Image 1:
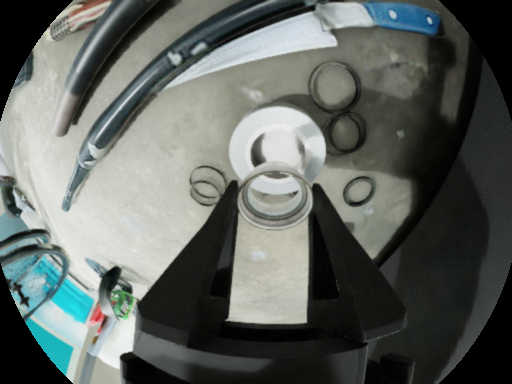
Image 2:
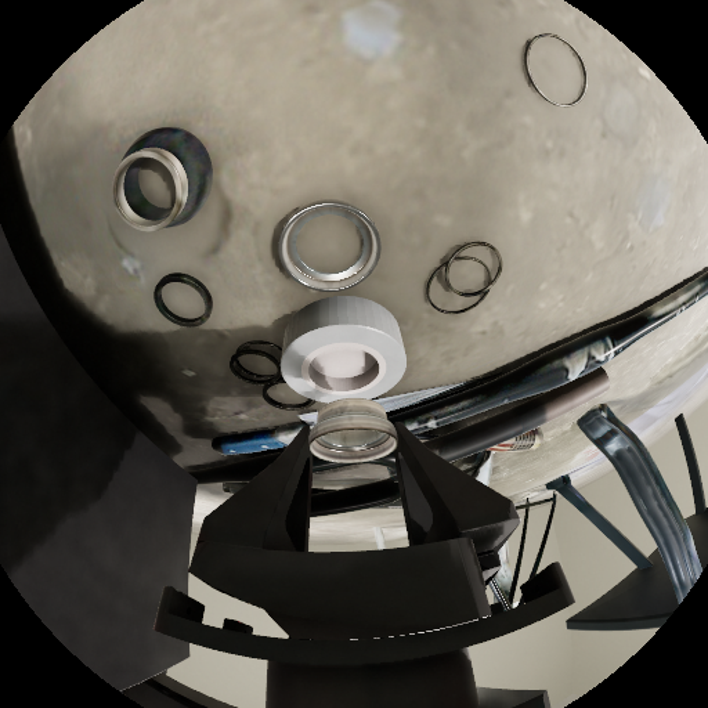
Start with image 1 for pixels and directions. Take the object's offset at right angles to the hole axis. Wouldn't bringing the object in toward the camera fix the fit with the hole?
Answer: Yes
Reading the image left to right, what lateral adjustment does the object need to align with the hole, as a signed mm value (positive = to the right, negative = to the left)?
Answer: +3 mm
